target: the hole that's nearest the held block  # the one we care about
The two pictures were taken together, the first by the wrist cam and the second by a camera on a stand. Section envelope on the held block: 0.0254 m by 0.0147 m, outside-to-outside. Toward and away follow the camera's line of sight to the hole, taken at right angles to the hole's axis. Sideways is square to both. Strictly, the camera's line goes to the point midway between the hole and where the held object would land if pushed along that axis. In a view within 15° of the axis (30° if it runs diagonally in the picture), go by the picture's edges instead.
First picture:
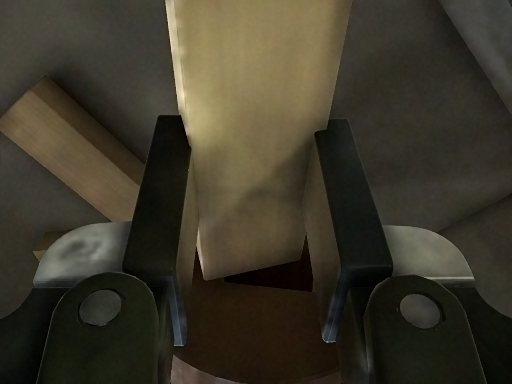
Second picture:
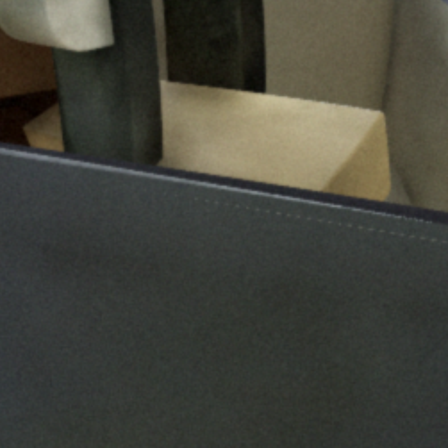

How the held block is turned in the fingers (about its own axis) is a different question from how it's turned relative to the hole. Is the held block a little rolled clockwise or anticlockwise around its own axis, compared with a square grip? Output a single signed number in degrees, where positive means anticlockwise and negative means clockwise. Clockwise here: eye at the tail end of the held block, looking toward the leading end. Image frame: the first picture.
14.1
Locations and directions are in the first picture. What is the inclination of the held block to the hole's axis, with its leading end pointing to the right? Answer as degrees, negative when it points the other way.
-1.2
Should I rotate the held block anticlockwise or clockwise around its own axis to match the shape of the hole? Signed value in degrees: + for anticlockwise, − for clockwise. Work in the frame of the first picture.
-23.2
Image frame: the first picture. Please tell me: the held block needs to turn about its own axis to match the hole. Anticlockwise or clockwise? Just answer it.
clockwise
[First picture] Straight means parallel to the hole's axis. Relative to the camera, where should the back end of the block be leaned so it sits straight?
Away from the camera
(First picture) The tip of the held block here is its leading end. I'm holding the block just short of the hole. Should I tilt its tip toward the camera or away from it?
Toward the camera.
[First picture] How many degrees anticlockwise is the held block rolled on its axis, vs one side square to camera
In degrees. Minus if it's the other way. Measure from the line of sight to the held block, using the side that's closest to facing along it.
15.8
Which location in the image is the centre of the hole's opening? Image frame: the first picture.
(266, 263)
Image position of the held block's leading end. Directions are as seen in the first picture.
(246, 247)
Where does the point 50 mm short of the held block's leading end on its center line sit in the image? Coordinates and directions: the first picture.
(251, 94)
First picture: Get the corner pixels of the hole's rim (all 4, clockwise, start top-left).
(223, 238), (317, 248), (315, 292), (211, 280)
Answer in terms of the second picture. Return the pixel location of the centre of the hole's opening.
(40, 122)
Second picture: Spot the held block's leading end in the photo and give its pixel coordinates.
(72, 125)
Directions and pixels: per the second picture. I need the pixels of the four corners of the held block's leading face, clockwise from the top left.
(20, 126), (98, 72), (118, 123), (44, 179)
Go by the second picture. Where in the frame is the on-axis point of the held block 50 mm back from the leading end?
(229, 165)
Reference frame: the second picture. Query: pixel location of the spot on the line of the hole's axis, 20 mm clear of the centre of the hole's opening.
(91, 155)
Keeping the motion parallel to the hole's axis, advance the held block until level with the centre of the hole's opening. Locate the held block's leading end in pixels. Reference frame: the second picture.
(58, 116)
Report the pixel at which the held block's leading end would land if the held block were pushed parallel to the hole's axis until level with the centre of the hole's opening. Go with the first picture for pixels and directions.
(246, 263)
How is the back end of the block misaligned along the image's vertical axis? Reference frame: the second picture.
Tilted up
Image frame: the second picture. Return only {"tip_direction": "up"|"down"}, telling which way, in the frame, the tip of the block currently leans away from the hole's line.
{"tip_direction": "down"}
